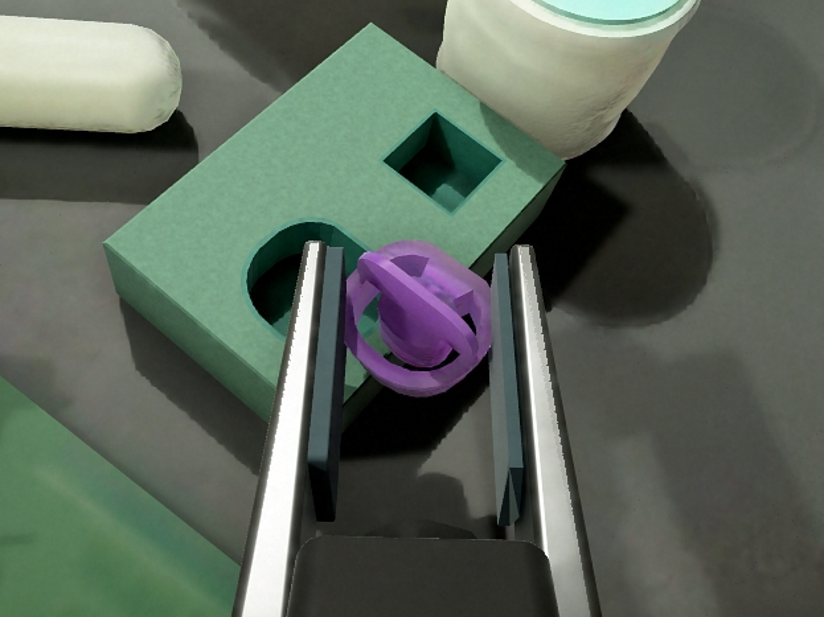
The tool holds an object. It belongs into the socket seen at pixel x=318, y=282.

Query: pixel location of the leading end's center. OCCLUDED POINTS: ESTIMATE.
(416, 333)
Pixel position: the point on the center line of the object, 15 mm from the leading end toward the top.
(417, 304)
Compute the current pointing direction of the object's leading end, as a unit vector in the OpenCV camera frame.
[0.02, 0.40, 0.92]
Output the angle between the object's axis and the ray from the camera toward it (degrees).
21
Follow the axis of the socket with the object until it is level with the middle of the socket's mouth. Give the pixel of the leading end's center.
(407, 357)
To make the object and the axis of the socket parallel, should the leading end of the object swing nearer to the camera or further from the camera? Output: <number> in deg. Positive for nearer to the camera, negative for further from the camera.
6
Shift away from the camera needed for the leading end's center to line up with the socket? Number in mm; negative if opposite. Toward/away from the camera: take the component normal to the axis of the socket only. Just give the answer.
11.5
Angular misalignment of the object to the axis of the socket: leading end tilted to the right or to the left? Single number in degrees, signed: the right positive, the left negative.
8
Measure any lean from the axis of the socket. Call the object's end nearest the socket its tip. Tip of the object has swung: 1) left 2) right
2
